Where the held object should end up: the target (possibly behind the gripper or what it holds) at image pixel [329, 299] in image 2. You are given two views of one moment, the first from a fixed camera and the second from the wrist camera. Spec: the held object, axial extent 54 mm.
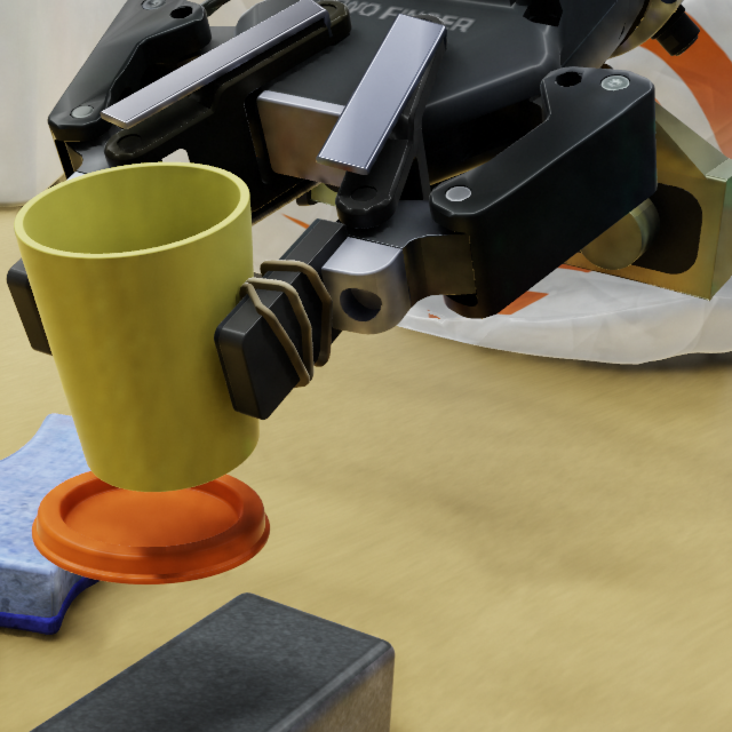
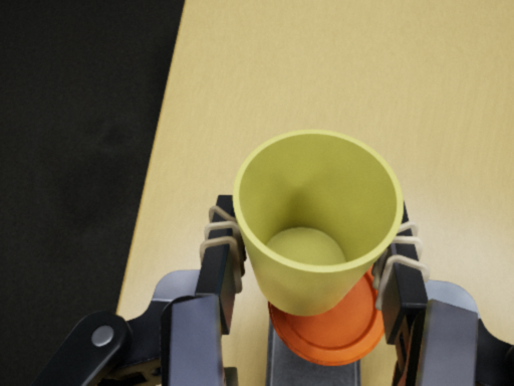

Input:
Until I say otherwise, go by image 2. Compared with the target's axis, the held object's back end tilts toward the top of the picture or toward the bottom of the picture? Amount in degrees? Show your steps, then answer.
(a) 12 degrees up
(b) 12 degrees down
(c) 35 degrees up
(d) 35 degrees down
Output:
Bottom at (302, 269)
50 mm back along its center line: (315, 199)
If it were straight, that would be at (308, 234)
The difference has a component of 36.1 px toward the top of the picture
At about 3.56 px/mm, that's 36.1 / 3.56 = 10.1 mm
Its back end leans asin(10.1 / 50) = 12° that way, so its bottom points toward the bottom of the picture
Final answer: a
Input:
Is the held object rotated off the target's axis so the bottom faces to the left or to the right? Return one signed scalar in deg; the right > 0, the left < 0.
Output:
-3
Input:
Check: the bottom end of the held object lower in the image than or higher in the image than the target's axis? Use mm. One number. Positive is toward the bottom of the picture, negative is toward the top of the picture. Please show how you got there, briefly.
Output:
Bottom at (302, 269), target at (329, 299)
Gap along the axis ≈ 20.5 mm
Pushed straight in, it lands at (300, 277)
Its miss has a component of 21.7 px toward the top of the picture
Scale that way ≈ 2.4 px/mm
Offset = 21.7 / 2.4 = 9.0 mm
Final answer: -9.0
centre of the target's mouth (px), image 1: (151, 505)
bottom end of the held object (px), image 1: (173, 445)
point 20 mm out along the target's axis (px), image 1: (152, 421)
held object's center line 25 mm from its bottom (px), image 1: (154, 339)
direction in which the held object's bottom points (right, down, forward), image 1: [0.09, 0.87, 0.49]
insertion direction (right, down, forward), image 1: [-0.05, 0.94, 0.34]
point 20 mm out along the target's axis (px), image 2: (334, 293)
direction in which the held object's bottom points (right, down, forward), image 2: [0.03, 0.55, 0.84]
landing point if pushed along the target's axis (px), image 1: (172, 534)
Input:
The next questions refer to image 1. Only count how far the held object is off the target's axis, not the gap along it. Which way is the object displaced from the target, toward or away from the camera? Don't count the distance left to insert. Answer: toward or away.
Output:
toward
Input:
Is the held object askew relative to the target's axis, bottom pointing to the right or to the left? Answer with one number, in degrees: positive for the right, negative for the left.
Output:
9
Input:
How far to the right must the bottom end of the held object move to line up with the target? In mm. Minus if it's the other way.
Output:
-4.5
